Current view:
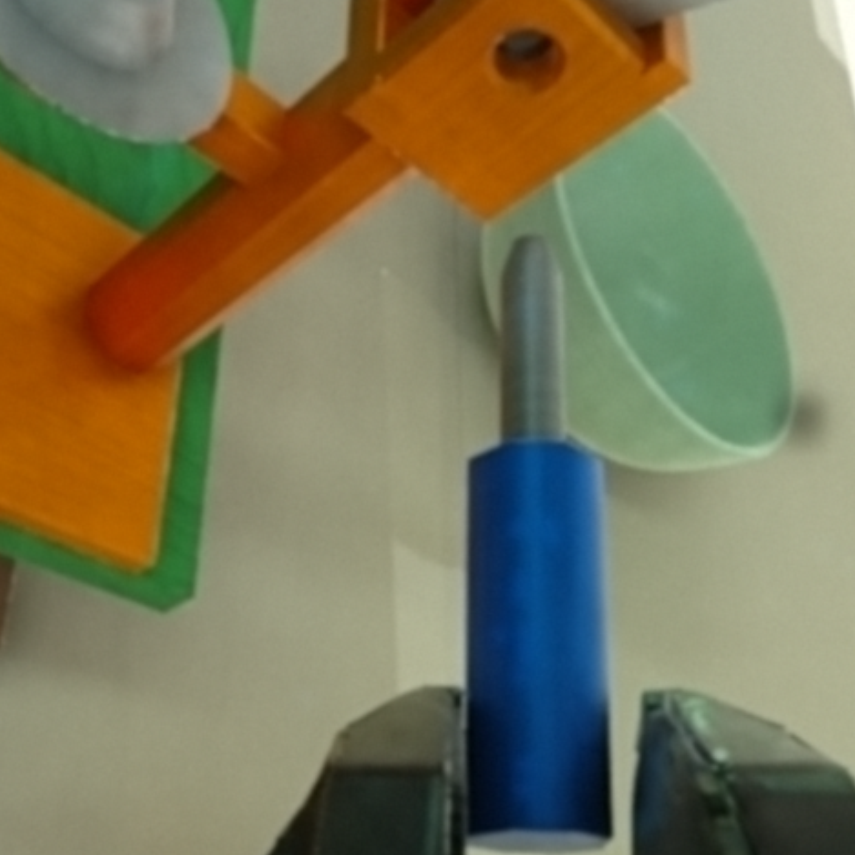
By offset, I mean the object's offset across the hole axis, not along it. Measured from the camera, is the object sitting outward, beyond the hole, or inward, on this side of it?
Outward
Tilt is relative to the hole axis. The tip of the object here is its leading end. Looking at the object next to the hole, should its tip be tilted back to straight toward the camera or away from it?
Its tip should be tilted back away from the camera.
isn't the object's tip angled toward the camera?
yes
